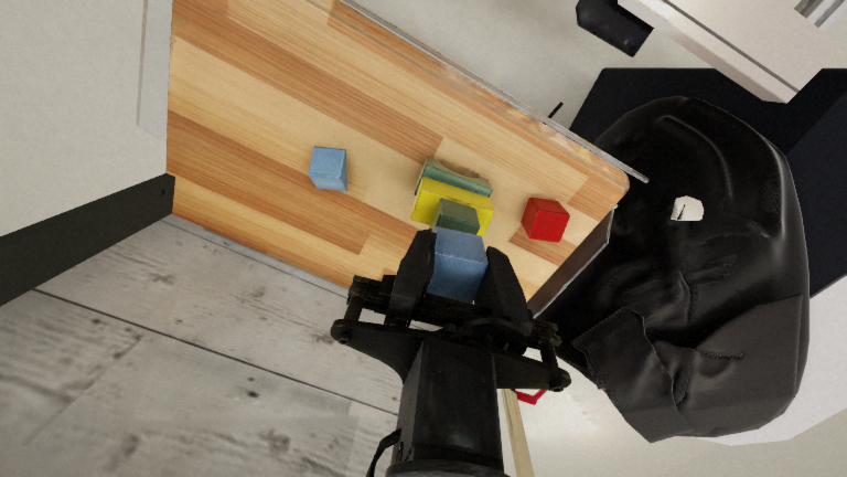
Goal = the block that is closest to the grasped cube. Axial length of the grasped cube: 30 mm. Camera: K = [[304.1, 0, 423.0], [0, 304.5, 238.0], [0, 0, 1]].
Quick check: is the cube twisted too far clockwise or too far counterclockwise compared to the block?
counterclockwise

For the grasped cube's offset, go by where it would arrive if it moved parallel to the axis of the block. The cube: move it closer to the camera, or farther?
Farther

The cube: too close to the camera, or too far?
Too close
